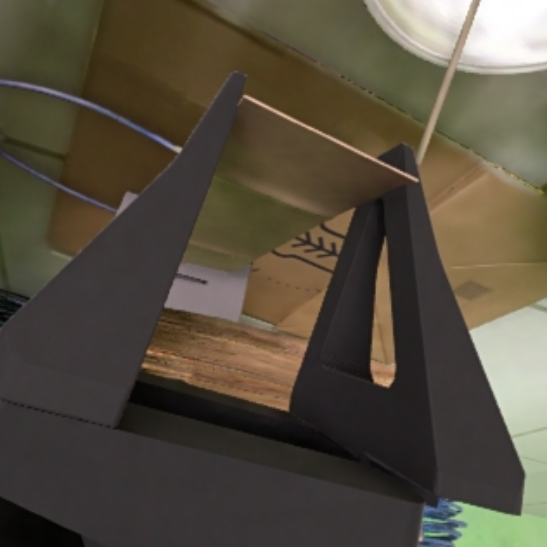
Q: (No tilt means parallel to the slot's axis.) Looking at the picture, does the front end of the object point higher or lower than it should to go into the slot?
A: lower
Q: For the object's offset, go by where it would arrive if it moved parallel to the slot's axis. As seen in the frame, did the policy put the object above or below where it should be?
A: Above
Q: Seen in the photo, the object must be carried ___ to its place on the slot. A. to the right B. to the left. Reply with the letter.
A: B
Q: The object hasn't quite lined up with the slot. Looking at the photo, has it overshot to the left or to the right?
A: It has overshot to the right.
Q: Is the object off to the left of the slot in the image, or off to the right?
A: It's off to the right.
